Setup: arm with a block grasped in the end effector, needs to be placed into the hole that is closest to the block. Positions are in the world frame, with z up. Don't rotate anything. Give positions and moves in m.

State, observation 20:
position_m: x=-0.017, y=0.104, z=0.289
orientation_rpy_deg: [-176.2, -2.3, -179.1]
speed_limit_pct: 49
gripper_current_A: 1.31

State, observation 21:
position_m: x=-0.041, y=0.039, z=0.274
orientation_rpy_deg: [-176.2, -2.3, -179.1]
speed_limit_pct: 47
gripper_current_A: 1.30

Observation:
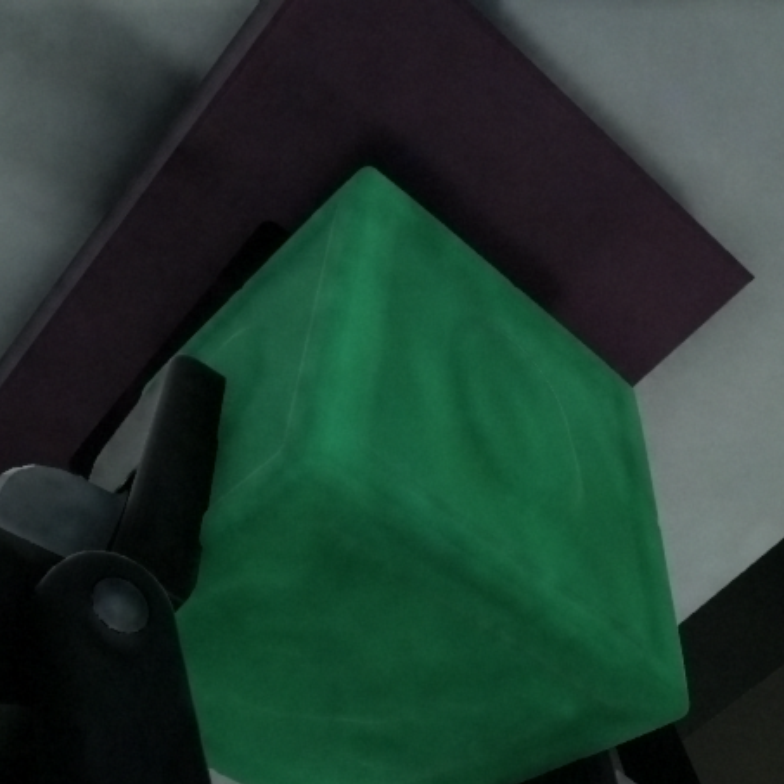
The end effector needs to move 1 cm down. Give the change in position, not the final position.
x=0.000, y=0.000, z=-0.010

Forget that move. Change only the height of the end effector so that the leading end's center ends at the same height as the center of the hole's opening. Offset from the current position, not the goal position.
x=0.000, y=0.000, z=-0.012
